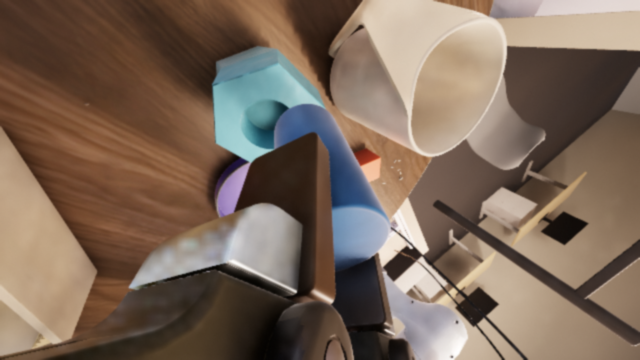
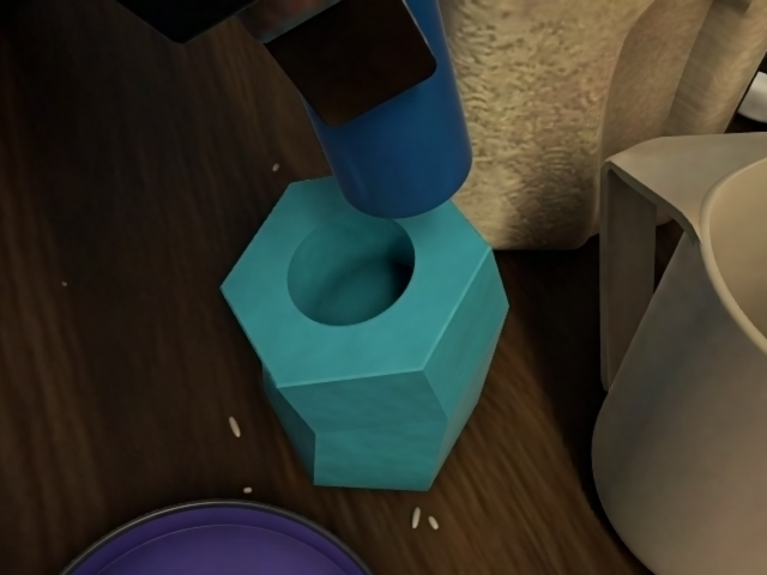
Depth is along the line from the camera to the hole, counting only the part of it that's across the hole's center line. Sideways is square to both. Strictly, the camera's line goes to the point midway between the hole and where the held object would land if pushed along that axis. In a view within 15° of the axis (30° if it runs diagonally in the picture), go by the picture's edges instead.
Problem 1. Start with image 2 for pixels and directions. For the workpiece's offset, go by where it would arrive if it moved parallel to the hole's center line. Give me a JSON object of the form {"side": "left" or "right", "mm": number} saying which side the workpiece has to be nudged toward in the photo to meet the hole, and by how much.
{"side": "left", "mm": 20.9}
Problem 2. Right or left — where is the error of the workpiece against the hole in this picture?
Right
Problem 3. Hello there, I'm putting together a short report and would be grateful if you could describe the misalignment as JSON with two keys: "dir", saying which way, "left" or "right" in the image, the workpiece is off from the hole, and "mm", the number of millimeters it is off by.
{"dir": "right", "mm": 20.9}
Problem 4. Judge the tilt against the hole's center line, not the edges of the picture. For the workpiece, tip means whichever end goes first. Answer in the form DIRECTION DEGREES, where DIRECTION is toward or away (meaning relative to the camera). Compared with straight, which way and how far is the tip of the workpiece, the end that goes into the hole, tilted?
toward 3
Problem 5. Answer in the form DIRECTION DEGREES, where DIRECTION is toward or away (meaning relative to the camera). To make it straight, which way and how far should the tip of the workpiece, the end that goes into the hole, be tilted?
away 3
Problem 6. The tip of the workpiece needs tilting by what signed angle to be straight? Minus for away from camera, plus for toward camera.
-3°
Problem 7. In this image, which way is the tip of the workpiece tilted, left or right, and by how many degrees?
Left, 3 degrees
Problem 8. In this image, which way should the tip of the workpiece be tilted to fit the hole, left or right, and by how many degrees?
Right, 3 degrees
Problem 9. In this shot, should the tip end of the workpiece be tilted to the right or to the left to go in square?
It should be tilted to the right.
